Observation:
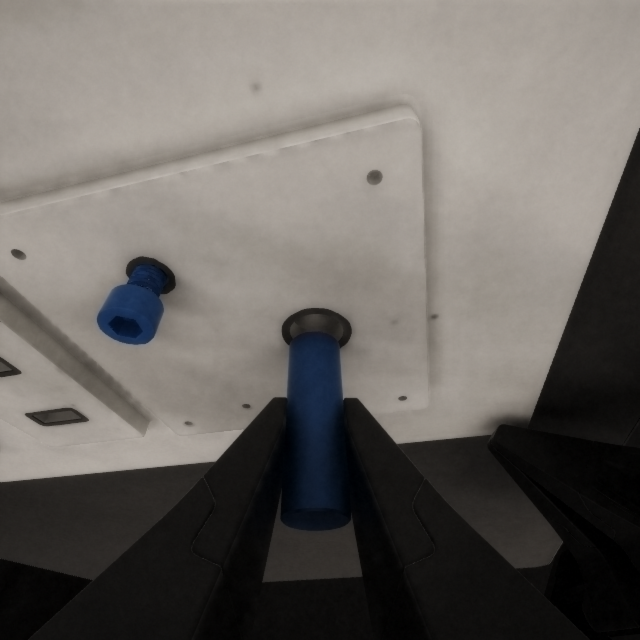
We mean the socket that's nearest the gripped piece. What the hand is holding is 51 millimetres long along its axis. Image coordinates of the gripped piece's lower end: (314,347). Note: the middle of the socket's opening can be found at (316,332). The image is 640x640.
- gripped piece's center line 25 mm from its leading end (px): (314,417)
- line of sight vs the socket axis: 49°
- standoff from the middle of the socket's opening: 1.3 mm
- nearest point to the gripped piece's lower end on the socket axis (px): (316,335)
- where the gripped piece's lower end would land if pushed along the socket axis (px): (314,343)
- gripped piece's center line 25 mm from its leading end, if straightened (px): (313,418)

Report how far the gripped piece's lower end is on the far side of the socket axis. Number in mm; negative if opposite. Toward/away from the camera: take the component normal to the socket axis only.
5.4

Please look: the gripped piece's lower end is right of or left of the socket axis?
left

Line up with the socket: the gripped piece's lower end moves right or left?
right
